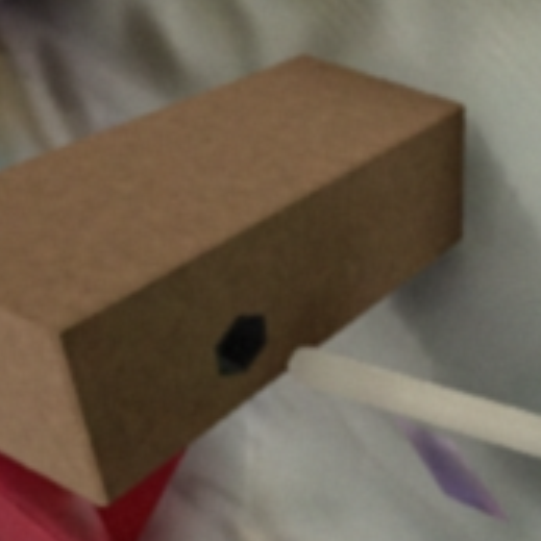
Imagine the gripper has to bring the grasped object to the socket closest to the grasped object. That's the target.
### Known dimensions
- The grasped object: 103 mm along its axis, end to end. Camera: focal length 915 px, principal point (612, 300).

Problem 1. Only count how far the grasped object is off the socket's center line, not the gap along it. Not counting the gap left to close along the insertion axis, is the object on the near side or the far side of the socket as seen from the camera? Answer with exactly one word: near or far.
far
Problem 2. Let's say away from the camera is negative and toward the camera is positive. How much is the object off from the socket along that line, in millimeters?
-9.2 mm
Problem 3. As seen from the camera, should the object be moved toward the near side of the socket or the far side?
near
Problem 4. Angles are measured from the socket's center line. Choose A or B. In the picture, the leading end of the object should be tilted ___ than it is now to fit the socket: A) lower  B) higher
B
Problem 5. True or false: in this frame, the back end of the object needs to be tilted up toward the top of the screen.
False
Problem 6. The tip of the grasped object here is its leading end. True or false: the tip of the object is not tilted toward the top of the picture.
True
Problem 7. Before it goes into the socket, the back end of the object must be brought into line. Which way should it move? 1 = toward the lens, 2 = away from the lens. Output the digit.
1
